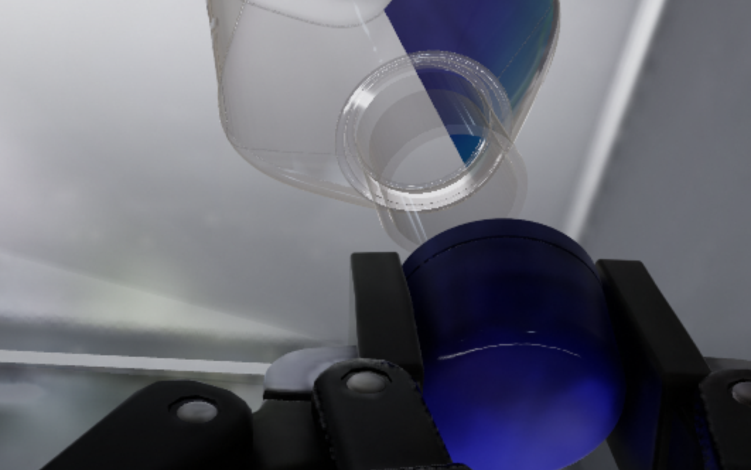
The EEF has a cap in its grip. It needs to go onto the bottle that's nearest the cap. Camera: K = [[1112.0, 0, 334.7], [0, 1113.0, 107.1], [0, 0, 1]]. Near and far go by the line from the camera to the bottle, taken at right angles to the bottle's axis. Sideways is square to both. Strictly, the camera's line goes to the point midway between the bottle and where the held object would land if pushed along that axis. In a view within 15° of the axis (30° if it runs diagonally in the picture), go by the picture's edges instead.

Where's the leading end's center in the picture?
(494, 298)
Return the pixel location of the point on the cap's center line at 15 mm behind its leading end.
(507, 374)
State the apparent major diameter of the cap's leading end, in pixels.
212
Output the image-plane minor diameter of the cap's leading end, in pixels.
154
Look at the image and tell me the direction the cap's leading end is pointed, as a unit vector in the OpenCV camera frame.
[0.00, -0.55, 0.83]
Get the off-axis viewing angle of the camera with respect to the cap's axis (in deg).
44
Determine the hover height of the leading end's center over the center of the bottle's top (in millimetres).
21
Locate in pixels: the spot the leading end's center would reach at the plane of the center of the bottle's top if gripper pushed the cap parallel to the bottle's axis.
(460, 225)
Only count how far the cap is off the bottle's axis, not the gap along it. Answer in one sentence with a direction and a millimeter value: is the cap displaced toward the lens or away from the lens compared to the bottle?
It is displaced 6 mm away from the lens.
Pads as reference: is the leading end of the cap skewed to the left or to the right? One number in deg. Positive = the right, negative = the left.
1
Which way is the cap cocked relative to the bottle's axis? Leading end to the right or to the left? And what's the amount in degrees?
11 degrees right
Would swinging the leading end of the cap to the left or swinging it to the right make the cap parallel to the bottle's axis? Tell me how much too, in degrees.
11 degrees left
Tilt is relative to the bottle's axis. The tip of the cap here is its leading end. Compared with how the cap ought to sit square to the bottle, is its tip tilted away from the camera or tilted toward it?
Toward it
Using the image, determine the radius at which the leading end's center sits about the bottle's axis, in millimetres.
6
